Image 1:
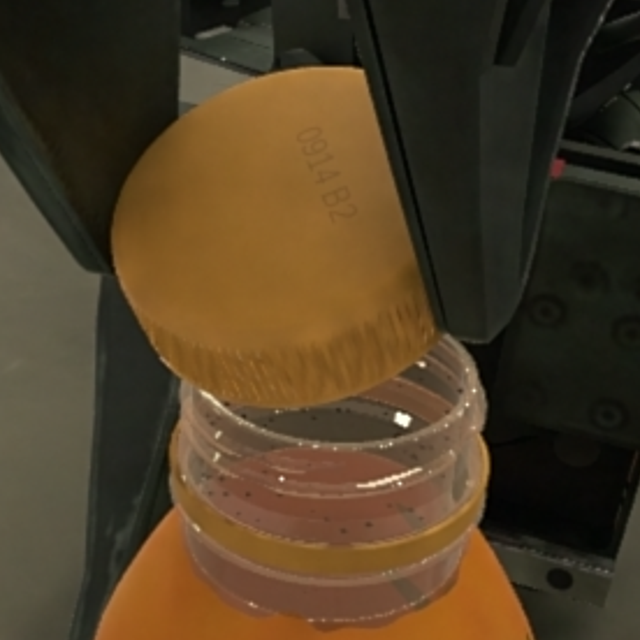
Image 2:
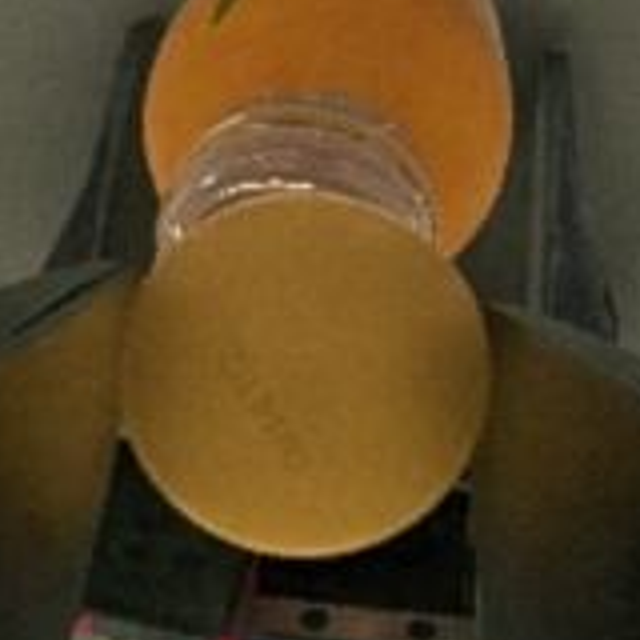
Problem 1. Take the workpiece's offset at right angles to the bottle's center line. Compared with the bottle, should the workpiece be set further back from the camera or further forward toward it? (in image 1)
Further forward

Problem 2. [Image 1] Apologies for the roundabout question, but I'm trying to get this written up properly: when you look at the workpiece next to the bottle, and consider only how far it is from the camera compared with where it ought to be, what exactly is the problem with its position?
It's too far from the camera

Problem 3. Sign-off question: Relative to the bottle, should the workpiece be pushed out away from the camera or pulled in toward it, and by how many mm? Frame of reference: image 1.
In toward the camera, 0.9 mm

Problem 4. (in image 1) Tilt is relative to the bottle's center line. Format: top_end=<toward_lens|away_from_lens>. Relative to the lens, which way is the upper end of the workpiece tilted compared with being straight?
top_end=toward_lens

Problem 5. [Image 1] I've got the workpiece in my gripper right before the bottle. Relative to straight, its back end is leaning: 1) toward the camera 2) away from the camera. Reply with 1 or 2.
1

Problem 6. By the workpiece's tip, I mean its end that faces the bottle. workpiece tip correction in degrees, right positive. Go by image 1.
-15

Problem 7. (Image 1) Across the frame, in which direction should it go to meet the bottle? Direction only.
right
